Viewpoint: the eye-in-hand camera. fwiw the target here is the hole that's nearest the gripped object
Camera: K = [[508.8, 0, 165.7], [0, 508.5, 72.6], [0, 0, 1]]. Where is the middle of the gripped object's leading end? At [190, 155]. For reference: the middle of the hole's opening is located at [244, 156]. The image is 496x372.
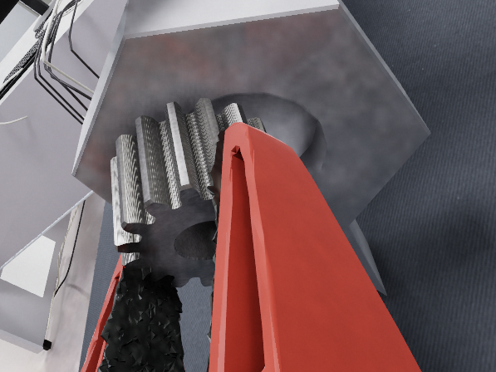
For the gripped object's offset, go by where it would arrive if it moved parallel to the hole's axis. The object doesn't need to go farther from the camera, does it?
Yes, it does.
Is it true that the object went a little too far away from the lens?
No
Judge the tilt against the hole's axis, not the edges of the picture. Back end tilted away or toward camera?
away
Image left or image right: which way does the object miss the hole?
Image left
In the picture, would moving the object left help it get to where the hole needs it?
No
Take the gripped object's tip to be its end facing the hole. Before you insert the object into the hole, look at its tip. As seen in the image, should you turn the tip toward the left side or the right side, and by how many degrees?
The right side, 6.9 degrees
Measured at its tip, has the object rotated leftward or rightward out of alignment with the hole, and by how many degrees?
Leftward, 6.9°
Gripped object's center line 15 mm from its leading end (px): [200, 202]
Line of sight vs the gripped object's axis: 49.6 degrees
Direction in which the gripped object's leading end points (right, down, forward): [-0.12, -0.63, 0.77]
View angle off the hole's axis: 44.6 degrees
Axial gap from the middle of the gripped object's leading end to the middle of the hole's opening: 4.0 mm
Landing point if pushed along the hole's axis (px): [190, 145]
